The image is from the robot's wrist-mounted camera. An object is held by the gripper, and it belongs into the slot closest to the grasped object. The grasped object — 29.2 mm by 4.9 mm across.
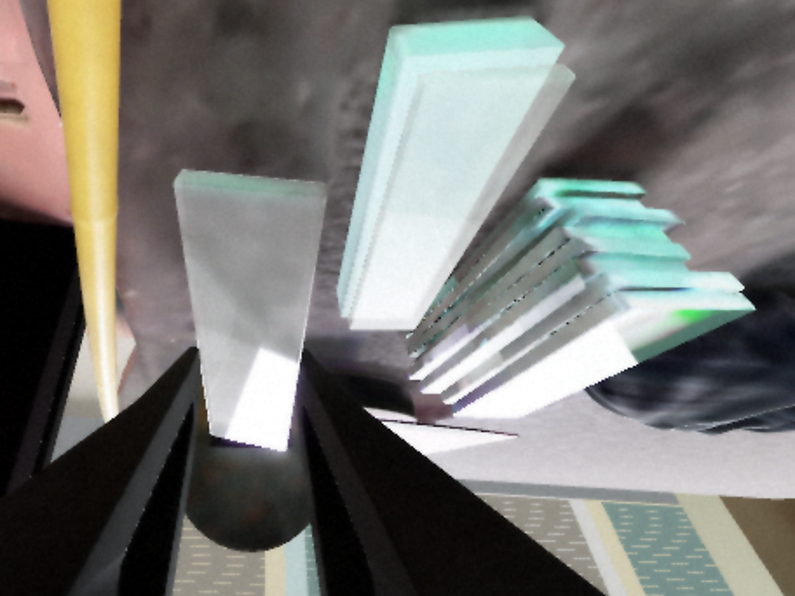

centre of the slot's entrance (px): [249, 437]
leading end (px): [248, 436]
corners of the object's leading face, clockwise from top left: [213, 422], [287, 437], [285, 452], [210, 435]
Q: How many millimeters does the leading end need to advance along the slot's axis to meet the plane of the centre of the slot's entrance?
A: Unclear when looking along the axis: roughly 0 to 14 mm. A side view would help.
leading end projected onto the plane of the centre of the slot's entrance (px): [249, 438]
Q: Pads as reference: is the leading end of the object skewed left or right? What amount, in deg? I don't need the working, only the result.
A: 0°
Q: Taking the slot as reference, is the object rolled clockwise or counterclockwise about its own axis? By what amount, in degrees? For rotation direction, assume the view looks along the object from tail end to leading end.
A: clockwise, 9°
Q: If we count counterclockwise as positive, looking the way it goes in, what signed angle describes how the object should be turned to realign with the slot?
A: 9°
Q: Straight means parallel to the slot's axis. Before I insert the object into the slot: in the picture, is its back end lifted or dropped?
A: Lifted
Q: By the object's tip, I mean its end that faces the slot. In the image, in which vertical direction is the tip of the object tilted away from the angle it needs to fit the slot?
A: Down
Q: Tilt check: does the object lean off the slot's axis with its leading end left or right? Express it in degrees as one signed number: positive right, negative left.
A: -5
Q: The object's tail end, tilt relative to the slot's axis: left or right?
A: right
